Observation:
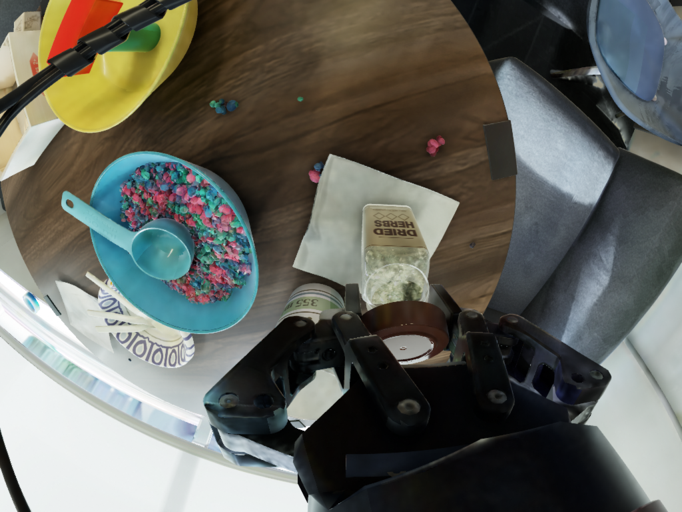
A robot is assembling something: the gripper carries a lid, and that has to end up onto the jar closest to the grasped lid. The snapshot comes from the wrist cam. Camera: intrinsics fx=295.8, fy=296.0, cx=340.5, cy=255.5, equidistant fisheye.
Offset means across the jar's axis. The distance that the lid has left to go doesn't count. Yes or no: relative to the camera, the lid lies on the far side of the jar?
No
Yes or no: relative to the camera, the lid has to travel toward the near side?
No
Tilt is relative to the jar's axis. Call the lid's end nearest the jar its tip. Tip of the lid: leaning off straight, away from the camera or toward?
Toward
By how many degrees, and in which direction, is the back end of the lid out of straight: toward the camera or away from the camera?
15°, away from the camera
